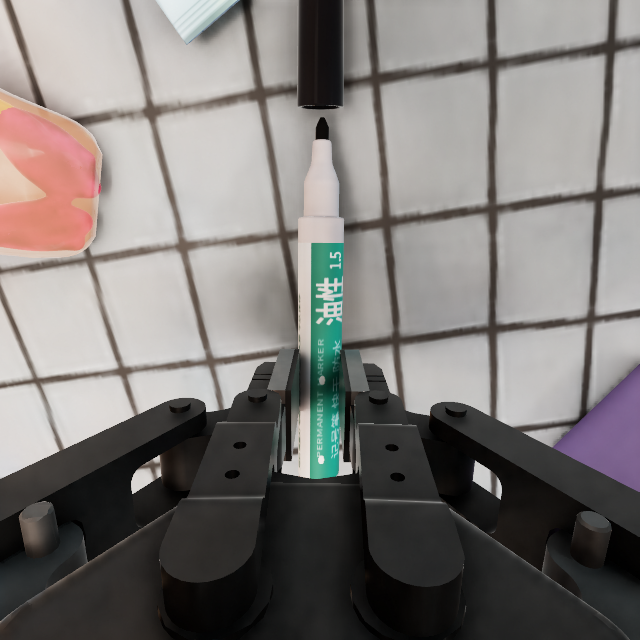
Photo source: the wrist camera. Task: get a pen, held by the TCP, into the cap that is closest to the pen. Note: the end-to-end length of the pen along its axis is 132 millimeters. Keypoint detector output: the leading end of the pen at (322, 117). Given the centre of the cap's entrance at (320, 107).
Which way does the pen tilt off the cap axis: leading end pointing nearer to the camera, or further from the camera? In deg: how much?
further, 10°

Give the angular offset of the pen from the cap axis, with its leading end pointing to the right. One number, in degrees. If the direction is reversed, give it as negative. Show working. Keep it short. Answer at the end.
Leading end at (322, 117)
50 mm back along its center line: (320, 274)
If it were straight, that would be at (321, 270)
The difference has a component of 1.1 px to the left
At about 2.86 px/mm, that's 1.1 / 2.86 = 0.4 mm
Its back end leans asin(0.4 / 50) = 0° that way
=> 0
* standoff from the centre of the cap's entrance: 3.3 mm
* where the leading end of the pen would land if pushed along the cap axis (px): (322, 106)
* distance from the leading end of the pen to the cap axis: 2.7 mm
